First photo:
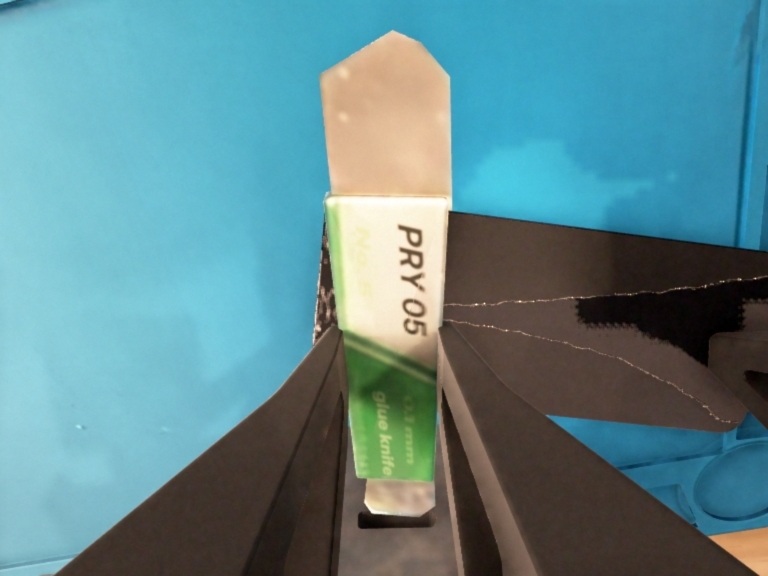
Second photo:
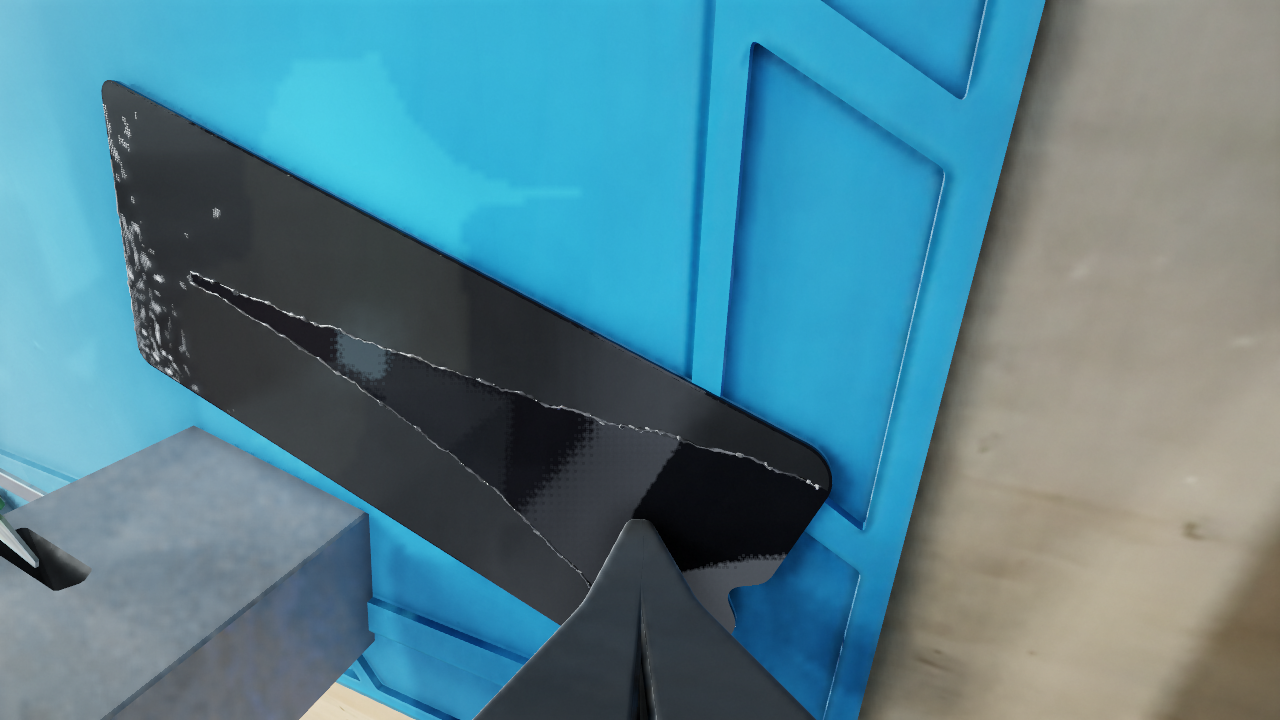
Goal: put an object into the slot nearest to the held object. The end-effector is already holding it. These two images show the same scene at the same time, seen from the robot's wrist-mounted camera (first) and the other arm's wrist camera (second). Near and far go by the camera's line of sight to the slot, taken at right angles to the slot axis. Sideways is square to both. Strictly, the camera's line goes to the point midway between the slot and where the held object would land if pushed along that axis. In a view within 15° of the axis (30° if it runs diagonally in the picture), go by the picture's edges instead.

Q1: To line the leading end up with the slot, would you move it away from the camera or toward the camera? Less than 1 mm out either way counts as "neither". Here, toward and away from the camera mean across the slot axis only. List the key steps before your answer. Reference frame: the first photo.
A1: The first photo: leading end at [397, 515], slot at [397, 519]
The second photo: leading end at [18, 552], slot at [41, 558]
Let g be the gap along the axis, d the offset away from the first photo's camera, and s the offset to the right in the first photo
s ≈ 0.2 mm
In the first photo it looks 0.9 mm out along the axis: 0.67 g + 0.74 d = 0.9
In the second photo it looks -2.4 mm across the axis (right is positive): 0.96 d + 0.26 s = -2.4
Solving: g = 4.2 mm, d = -2.6 mm
Answer: away
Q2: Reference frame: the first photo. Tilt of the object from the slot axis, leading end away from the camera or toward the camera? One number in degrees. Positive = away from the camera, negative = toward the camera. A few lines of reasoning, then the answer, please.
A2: If it were straight, the object would be seen about 42° from end-on
It's seen about 33° from end-on
Its rear end leans 42 - 33 = 9° toward the camera, so its leading end points away from the camera
Answer: 9
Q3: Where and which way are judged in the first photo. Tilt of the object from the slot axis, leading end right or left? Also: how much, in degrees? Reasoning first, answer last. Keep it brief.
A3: Leading end at [397, 515]
50 mm back along its center line: [396, 391]
If it were straight, that would be at [396, 369]
The difference has a component of 0.8 px left
At about 4.07 px/mm, that's 0.8 / 4.07 = 0.2 mm
Its rear end leans asin(0.2 / 50) = 0° that way
Answer: 0 degrees
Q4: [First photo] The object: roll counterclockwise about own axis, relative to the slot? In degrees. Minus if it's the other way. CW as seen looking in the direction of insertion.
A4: -3
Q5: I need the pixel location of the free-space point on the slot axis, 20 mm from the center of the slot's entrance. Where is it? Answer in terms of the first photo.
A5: [396, 467]
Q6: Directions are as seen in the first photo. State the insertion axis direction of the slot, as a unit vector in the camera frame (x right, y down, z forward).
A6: [0.02, 0.92, 0.40]
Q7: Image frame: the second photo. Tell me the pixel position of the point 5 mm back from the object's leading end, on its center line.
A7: [5, 537]
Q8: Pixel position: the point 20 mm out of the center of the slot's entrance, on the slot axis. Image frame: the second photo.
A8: [9, 484]
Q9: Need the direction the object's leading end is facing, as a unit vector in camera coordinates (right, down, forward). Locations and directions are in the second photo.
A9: [-0.11, 0.79, 0.60]
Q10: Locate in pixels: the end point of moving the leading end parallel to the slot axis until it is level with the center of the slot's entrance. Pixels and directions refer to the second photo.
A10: [25, 567]
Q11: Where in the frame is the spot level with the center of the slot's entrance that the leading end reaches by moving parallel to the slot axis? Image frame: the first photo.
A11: [397, 526]
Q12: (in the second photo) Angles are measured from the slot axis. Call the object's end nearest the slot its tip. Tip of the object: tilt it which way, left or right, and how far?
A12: 9° to the left
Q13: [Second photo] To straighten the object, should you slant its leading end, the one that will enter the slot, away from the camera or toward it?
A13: toward
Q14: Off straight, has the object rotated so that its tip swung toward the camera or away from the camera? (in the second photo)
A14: Away from the camera
